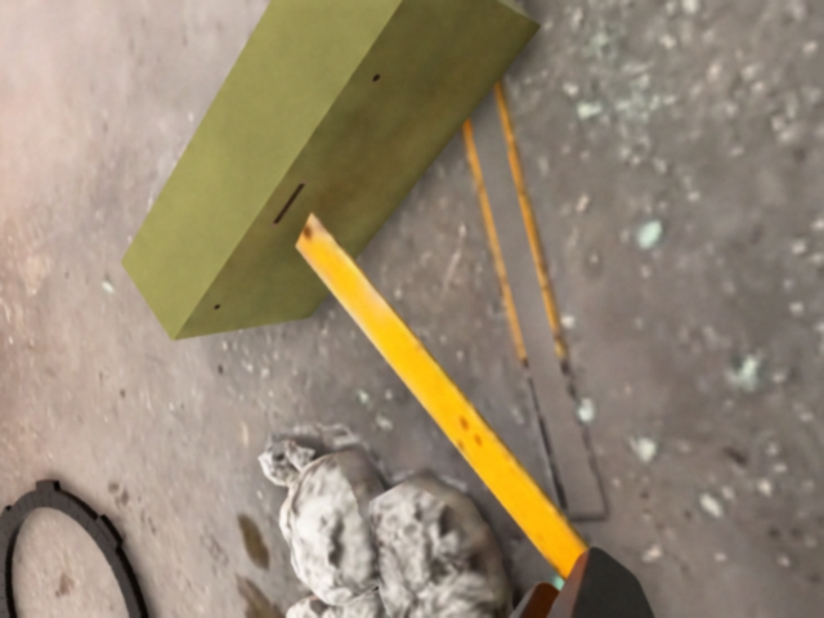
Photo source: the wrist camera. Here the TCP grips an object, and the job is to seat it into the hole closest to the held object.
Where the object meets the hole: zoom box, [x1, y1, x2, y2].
[220, 170, 430, 380]
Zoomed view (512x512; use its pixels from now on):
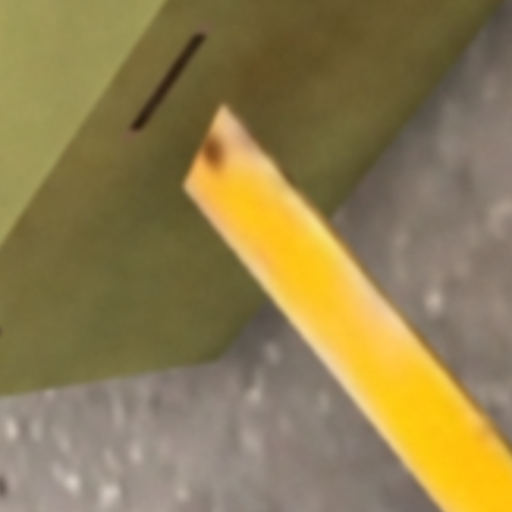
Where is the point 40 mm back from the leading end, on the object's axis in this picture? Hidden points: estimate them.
(468, 464)
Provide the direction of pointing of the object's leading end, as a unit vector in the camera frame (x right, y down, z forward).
[-0.62, -0.73, 0.28]
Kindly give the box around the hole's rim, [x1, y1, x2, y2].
[131, 33, 204, 130]
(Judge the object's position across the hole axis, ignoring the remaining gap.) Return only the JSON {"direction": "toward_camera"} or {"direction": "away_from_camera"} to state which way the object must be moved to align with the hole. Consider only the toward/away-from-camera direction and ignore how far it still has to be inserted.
{"direction": "toward_camera"}
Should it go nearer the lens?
Yes
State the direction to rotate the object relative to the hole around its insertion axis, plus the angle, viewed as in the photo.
clockwise, 14°
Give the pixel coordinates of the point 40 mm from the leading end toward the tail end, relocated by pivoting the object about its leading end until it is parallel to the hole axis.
(456, 470)
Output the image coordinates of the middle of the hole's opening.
(167, 83)
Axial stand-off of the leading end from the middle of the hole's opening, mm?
4.8 mm
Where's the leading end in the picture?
(204, 143)
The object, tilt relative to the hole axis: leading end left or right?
Left
